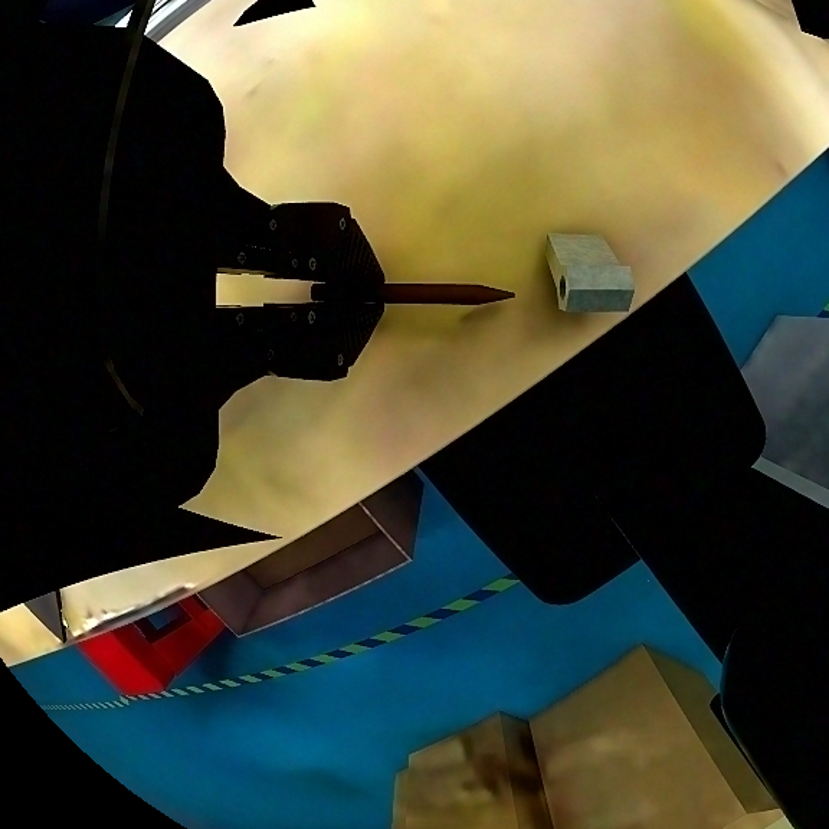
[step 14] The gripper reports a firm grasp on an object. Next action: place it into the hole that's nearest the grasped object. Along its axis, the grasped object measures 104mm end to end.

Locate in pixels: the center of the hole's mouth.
(562, 287)
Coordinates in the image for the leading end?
(514, 295)
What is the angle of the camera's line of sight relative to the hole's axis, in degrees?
76 degrees
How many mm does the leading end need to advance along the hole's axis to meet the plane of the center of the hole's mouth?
23.2 mm
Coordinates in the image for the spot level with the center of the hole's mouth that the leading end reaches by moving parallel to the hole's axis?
(563, 295)
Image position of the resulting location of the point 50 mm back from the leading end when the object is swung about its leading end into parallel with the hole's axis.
(406, 295)
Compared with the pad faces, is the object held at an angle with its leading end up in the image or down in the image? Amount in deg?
0 degrees
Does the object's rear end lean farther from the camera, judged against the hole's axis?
yes
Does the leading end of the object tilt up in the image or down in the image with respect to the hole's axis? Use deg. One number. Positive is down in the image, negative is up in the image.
1
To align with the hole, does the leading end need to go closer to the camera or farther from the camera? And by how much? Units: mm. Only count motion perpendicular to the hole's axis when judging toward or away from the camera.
Hard to tell from this view: probably between 2.0 mm closer and 10.0 mm farther. I'd look again from closer, or from another side.
